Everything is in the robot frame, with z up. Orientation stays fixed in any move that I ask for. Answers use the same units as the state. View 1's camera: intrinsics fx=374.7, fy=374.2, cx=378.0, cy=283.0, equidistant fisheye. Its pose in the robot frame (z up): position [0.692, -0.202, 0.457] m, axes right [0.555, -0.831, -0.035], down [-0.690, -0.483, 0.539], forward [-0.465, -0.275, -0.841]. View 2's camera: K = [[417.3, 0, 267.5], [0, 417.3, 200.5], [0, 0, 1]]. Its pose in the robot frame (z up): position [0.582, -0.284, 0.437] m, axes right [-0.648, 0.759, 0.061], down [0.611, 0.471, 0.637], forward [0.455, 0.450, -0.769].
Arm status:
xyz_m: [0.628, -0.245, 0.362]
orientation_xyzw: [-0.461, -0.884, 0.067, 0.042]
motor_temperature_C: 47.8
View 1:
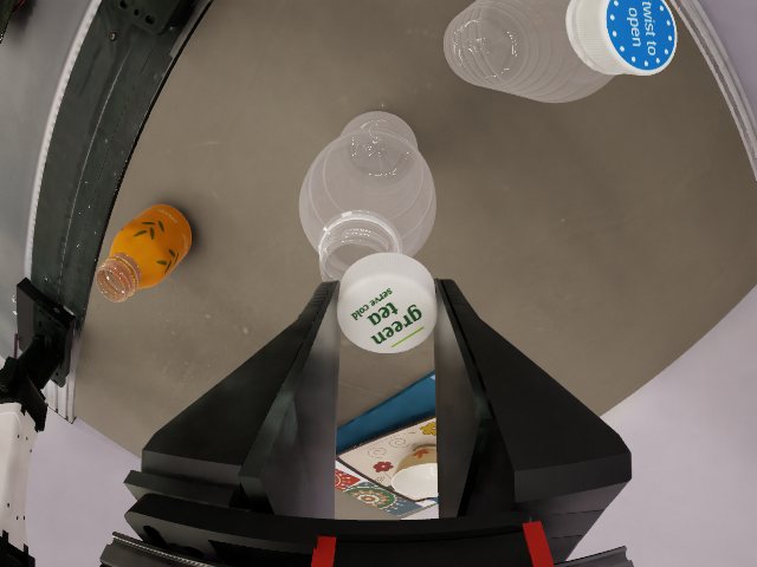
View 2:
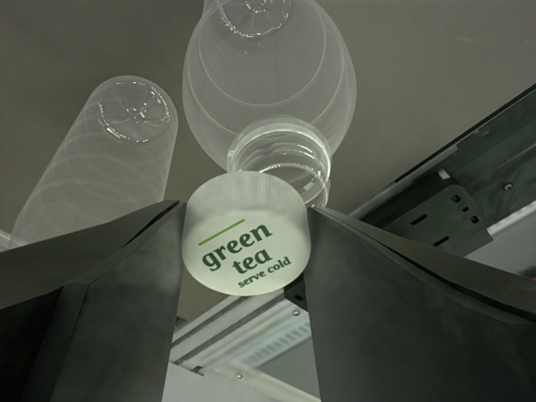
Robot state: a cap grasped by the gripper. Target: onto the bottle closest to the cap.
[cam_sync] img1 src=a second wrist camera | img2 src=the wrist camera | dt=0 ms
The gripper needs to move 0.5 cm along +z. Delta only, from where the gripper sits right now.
[0.000, 0.000, 0.005]

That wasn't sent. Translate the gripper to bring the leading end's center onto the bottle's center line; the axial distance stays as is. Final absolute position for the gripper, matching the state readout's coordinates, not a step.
[0.623, -0.235, 0.362]

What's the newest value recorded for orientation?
[-0.461, -0.884, 0.067, 0.042]
